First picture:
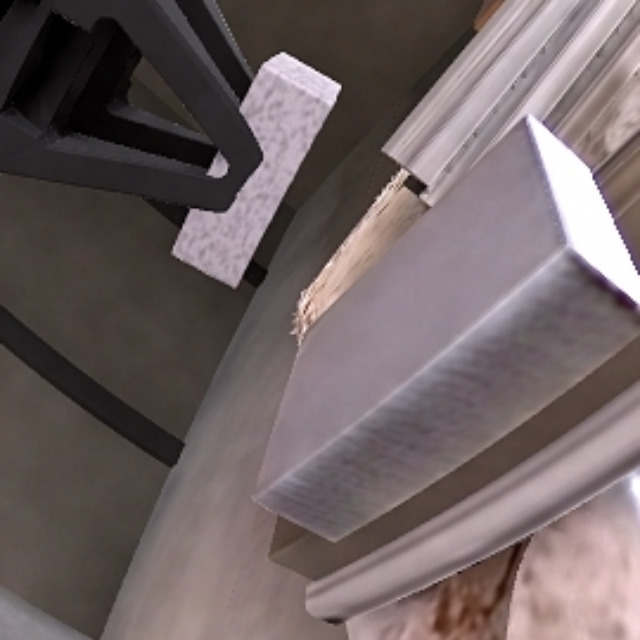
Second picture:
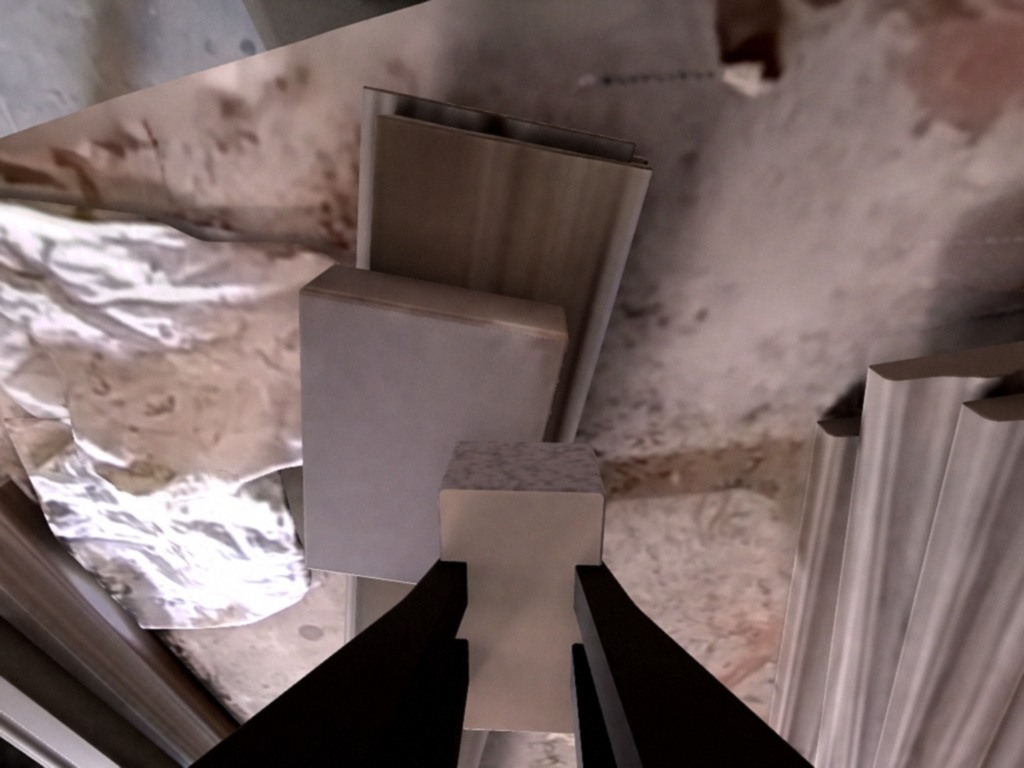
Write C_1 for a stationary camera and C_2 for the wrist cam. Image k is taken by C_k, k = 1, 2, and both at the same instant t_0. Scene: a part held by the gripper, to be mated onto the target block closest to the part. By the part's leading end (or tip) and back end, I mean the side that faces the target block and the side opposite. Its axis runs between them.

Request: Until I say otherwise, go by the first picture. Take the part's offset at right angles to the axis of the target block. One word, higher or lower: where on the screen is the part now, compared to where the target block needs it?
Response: higher
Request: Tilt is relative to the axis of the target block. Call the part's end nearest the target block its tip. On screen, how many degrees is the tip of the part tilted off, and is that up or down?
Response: 10°, up
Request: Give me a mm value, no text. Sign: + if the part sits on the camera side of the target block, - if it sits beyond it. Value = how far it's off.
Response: -30.9
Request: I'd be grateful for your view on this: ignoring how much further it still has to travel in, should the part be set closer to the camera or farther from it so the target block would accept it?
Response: closer
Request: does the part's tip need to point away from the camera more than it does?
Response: yes
